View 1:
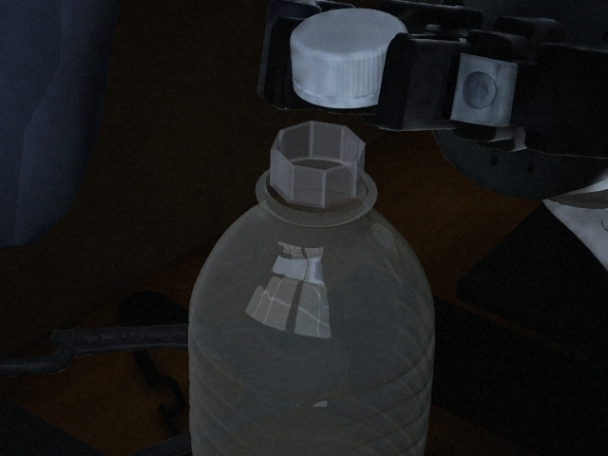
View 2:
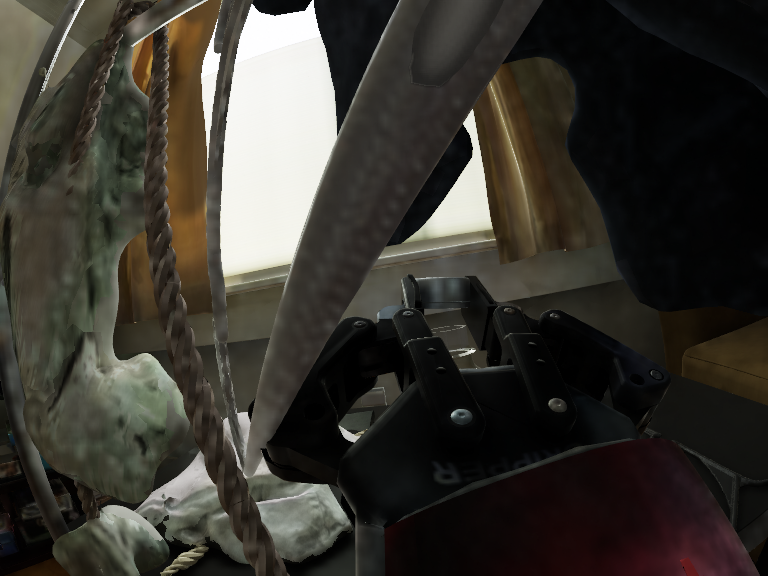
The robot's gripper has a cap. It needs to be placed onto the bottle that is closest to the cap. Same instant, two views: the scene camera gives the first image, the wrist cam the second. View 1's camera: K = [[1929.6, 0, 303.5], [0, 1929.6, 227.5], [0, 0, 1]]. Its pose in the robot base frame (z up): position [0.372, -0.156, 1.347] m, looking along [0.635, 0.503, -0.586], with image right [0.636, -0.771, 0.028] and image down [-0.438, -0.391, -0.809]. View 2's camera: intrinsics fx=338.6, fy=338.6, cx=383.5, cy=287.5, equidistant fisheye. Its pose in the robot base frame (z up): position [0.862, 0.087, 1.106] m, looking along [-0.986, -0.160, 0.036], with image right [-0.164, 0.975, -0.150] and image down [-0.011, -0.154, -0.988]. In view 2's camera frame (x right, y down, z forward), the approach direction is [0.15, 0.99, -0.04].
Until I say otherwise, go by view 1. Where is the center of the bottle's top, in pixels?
(318, 146)
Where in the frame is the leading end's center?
(351, 82)
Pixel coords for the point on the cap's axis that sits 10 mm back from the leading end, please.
(349, 45)
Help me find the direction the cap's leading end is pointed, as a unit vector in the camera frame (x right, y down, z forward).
[0.07, 0.86, 0.50]
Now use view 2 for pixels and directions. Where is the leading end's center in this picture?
(441, 306)
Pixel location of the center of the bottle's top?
(444, 328)
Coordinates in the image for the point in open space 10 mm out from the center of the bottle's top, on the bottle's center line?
(441, 310)
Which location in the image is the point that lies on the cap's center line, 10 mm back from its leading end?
(441, 286)
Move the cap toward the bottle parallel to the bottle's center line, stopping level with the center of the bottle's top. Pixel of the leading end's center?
(445, 331)
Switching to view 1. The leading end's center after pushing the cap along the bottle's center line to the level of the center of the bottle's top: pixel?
(349, 125)
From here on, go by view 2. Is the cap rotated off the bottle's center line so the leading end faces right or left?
Left
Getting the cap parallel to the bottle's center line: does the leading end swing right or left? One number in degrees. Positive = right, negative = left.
7.9
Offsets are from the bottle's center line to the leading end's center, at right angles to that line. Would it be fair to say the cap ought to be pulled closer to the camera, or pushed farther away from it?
pushed
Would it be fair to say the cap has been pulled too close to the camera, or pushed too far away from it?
pulled
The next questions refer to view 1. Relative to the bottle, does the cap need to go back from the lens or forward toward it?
Forward toward the lens, 10 mm.
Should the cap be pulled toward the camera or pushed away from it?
pulled
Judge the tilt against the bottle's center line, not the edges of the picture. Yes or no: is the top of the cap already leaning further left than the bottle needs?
yes
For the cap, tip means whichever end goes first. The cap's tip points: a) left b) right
b
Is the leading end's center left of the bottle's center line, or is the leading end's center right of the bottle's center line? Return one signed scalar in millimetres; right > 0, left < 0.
7
